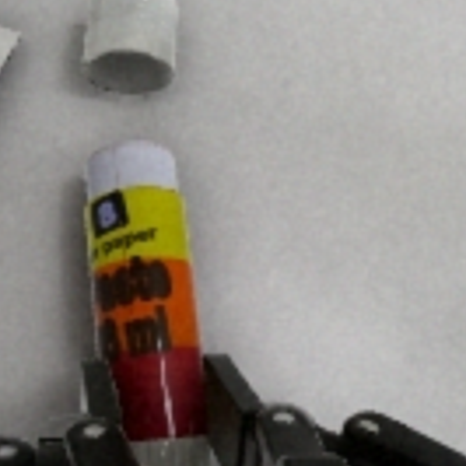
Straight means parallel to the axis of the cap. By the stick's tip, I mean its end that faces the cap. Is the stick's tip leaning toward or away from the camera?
It's leaning away from the camera.

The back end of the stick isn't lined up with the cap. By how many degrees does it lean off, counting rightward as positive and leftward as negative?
+10°

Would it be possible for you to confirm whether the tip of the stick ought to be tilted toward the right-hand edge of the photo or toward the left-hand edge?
It ought to be tilted toward the right-hand edge.

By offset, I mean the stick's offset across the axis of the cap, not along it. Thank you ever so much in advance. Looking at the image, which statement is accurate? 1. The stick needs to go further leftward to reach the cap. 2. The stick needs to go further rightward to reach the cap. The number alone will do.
1

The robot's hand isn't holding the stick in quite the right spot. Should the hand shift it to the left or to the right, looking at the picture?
It should shift it to the left.
